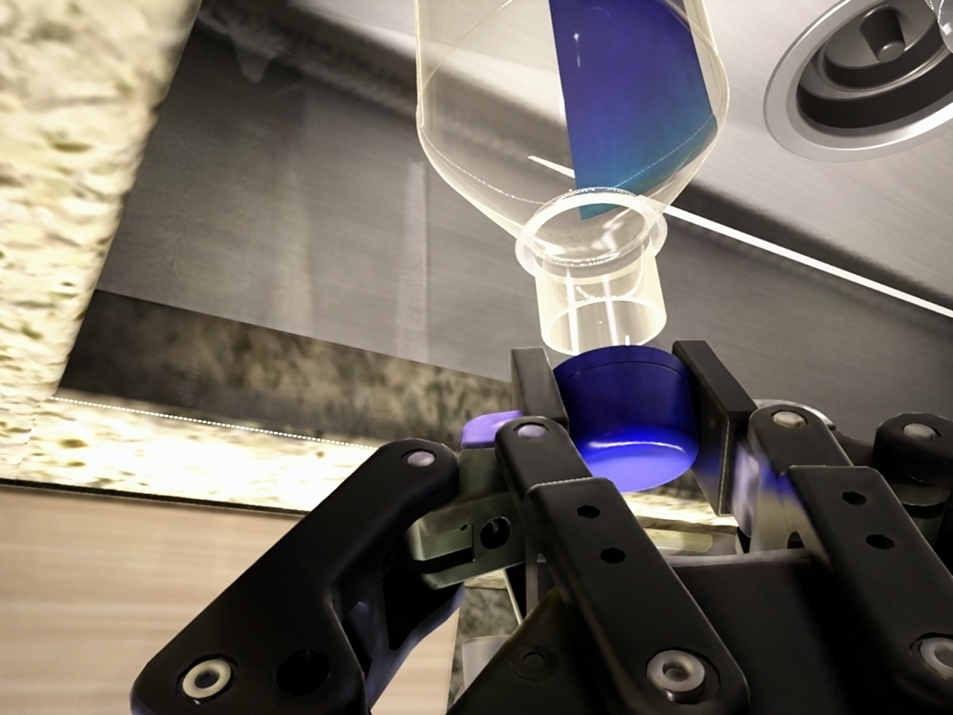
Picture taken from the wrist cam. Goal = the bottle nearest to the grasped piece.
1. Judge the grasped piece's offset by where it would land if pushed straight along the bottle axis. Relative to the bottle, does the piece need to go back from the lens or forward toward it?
Forward toward the lens, 10.3 mm.

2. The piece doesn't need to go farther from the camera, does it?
No, it doesn't.

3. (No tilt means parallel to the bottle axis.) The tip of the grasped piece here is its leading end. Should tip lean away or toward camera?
toward

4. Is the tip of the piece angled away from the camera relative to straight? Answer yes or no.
yes
